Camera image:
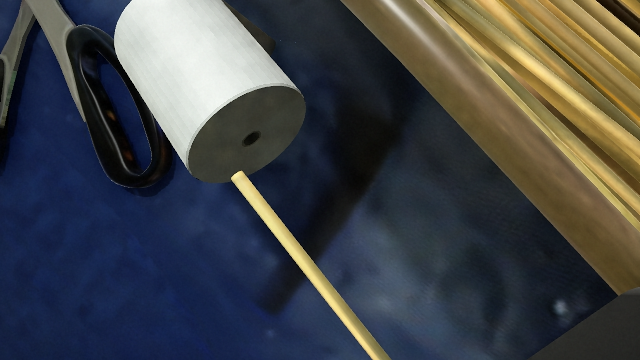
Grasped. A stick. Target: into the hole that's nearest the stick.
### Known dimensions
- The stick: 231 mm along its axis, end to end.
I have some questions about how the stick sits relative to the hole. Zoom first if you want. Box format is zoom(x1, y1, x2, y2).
zoom(150, 110, 300, 260)
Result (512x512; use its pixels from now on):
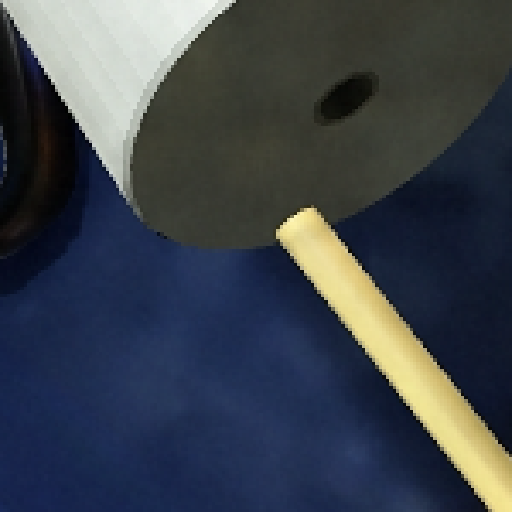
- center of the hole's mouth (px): (346, 98)
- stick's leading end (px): (294, 221)
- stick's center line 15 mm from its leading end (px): (410, 363)
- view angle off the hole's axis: 59 deg
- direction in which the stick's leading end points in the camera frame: [-0.64, -0.77, 0.07]
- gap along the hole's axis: 8.6 mm
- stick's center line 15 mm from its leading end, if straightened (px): (392, 363)

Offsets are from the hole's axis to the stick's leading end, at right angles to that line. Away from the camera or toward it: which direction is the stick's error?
Toward the camera.

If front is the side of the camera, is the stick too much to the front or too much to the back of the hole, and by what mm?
Too much to the front, 2.9 mm.

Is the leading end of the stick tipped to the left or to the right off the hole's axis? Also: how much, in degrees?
left, 3 deg

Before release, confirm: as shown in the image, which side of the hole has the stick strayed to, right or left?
Left

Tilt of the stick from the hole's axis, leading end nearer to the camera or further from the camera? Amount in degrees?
nearer, 15 deg
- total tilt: 16 deg
